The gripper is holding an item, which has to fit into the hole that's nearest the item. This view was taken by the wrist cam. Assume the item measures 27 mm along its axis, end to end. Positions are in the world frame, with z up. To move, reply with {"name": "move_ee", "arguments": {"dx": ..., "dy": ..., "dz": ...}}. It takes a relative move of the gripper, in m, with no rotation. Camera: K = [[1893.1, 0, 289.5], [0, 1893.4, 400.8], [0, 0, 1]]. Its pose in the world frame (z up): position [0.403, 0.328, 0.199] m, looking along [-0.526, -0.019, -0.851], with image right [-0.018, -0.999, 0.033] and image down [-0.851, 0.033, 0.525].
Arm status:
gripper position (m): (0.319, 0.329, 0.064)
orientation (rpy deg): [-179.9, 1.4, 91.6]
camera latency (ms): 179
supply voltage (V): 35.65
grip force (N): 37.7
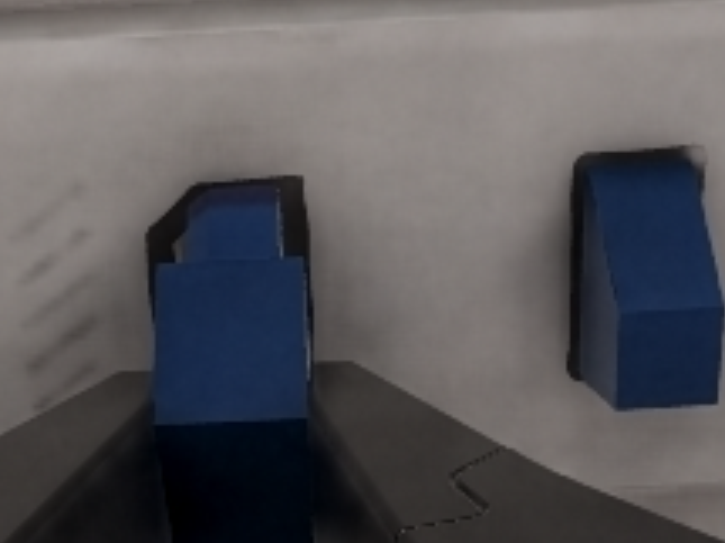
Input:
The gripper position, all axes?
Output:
(0.319, 0.329, 0.064)
